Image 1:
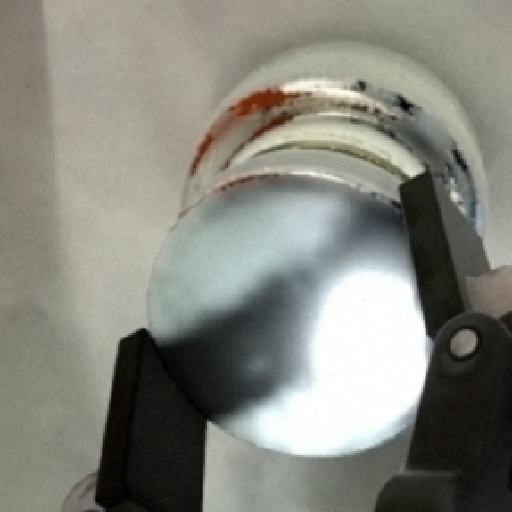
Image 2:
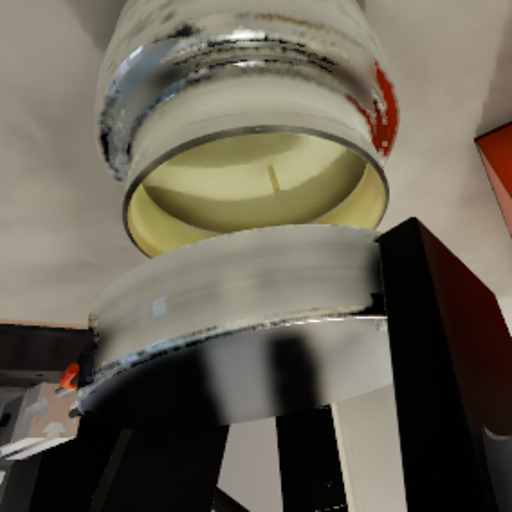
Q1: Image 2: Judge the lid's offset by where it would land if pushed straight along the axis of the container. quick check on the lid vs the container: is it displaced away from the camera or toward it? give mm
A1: away from the camera, 2.4 mm

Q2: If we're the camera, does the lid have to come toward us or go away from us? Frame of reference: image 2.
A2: toward us

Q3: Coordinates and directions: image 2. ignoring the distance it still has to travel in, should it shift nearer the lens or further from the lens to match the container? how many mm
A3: nearer the lens, 2.4 mm

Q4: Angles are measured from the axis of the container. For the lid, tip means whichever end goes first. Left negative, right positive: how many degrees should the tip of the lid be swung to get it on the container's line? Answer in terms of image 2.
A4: 2°

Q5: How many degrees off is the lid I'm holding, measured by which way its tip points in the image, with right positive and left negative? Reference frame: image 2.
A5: -2°

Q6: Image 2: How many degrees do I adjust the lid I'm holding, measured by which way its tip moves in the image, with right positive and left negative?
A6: 2°
